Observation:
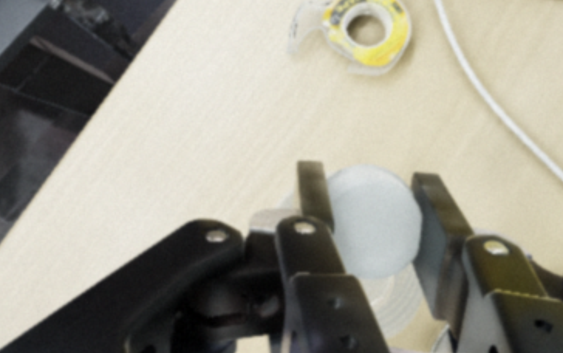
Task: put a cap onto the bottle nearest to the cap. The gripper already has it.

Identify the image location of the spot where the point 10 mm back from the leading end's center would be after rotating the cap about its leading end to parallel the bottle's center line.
[367, 217]
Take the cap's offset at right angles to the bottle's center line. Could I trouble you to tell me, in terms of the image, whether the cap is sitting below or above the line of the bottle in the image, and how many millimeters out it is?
Above, 17 mm
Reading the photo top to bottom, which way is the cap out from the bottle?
Toward the top
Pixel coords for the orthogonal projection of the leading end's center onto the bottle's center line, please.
[354, 280]
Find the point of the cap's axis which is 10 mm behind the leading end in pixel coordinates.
[370, 227]
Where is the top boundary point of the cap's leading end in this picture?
[364, 163]
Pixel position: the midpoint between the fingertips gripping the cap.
[363, 196]
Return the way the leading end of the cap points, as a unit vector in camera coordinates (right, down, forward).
[0.06, -0.05, 1.00]
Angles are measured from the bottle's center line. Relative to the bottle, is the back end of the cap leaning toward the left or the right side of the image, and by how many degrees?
Toward the right side, 4 degrees
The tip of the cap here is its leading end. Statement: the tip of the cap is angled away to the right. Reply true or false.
false
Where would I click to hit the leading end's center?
[364, 215]
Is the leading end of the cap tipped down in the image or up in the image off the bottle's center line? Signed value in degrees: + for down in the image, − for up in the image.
-14
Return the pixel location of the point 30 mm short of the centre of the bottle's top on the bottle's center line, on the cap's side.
[355, 285]
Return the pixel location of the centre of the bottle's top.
[350, 269]
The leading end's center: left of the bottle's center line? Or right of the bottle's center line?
right
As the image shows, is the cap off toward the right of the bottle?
Yes
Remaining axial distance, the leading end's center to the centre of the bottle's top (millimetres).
Hard to tell when looking along the axis: about 20 to 41 mm. A look from the side would settle it.
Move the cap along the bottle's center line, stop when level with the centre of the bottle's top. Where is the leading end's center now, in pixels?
[359, 212]
